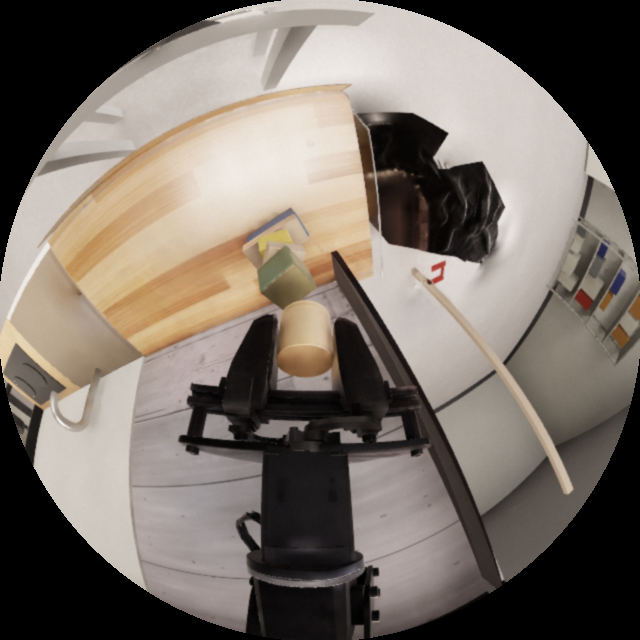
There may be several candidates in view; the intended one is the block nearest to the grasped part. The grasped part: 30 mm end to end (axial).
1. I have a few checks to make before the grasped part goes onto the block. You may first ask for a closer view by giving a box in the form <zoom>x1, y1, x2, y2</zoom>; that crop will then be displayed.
<zoom>200, 230, 370, 400</zoom>
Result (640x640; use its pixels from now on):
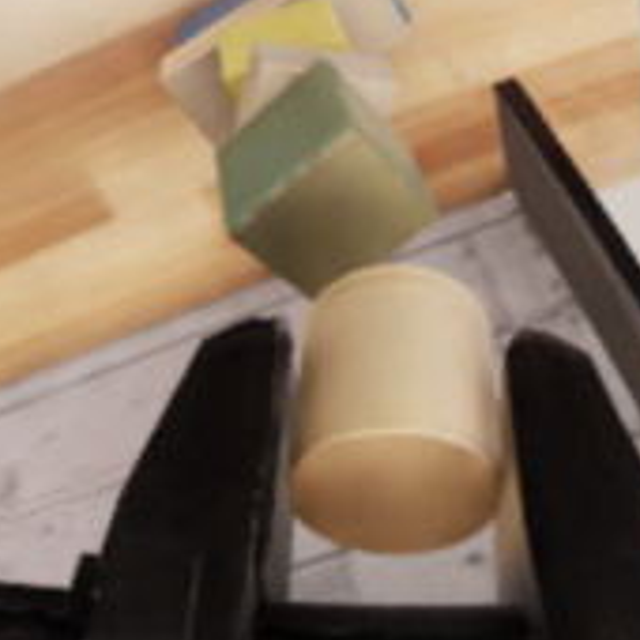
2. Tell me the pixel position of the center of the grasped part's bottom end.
(397, 333)
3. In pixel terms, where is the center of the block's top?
(336, 225)
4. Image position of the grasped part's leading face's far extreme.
(417, 394)
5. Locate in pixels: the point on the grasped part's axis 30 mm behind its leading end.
(394, 498)
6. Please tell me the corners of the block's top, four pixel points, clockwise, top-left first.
(223, 236), (354, 124), (445, 216), (322, 312)
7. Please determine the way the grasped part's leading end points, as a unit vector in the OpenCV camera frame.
[-0.03, -0.70, 0.71]
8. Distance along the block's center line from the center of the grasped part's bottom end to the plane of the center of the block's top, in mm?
30.8 mm
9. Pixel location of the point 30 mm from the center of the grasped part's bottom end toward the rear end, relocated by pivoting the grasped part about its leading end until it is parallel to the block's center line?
(457, 489)
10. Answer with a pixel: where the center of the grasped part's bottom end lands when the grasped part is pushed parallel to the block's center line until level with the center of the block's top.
(354, 219)
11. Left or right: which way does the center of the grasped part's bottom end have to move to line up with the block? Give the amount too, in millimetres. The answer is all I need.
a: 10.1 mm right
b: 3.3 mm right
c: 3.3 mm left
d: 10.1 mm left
c
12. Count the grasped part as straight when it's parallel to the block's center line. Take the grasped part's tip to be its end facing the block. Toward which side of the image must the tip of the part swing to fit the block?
Left
